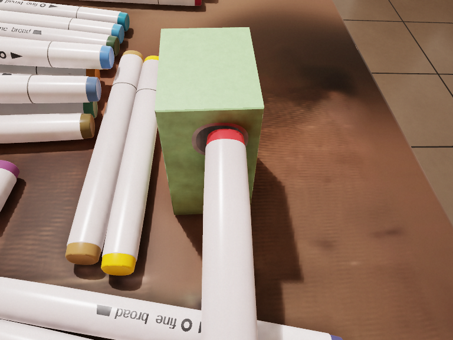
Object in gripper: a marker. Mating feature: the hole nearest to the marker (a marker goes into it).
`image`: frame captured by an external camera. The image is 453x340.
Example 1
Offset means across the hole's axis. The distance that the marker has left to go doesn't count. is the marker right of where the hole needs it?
yes
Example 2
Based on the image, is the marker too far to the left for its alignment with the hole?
No
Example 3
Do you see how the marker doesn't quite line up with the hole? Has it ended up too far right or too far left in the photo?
It's ended up too far right.
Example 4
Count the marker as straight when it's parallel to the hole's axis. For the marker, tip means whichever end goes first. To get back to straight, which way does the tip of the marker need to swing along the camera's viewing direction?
Away from the camera
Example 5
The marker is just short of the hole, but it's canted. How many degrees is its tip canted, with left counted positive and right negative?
-3.0°
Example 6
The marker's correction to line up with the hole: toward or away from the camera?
Away
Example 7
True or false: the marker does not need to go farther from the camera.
False
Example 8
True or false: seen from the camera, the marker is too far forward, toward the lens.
True
